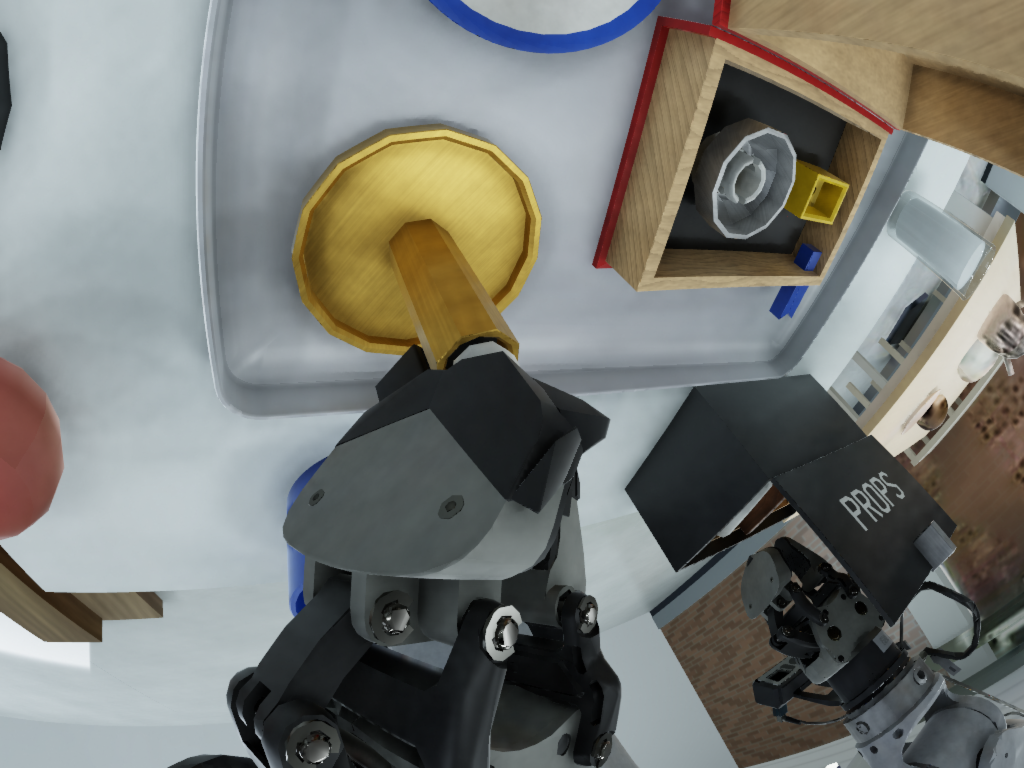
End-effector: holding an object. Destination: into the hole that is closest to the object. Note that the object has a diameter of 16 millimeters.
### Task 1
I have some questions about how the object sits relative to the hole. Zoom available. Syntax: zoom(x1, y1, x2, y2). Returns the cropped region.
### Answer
zoom(410, 280, 560, 430)
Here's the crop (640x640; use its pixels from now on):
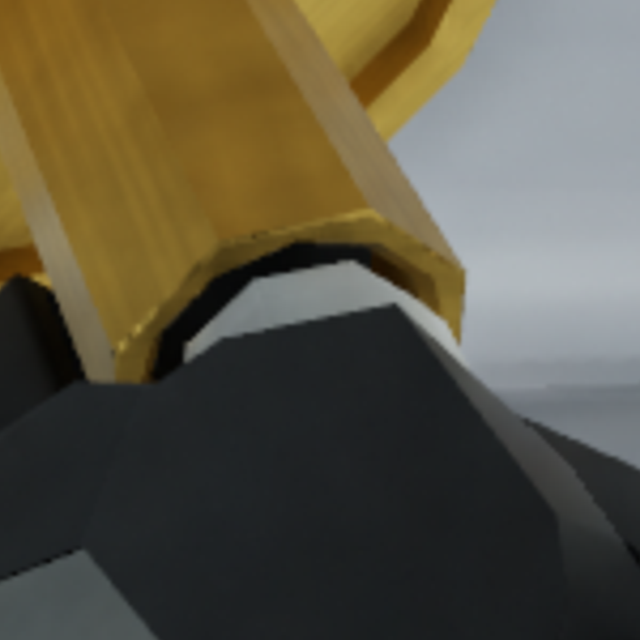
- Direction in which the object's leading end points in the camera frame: [-0.33, -0.71, 0.62]
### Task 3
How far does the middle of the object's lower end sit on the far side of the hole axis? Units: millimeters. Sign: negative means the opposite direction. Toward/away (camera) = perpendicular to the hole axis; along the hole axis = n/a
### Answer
-4.4
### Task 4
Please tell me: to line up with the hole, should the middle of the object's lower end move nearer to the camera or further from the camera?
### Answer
Further
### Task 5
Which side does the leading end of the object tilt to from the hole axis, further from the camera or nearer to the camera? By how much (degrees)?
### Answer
2 deg nearer
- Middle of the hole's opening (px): (294, 369)
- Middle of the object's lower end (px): (300, 353)
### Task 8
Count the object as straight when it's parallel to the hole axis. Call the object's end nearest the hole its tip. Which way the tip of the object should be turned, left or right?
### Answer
It should be turned to the left.
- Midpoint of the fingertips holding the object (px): (413, 428)
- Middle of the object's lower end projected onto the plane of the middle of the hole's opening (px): (283, 320)
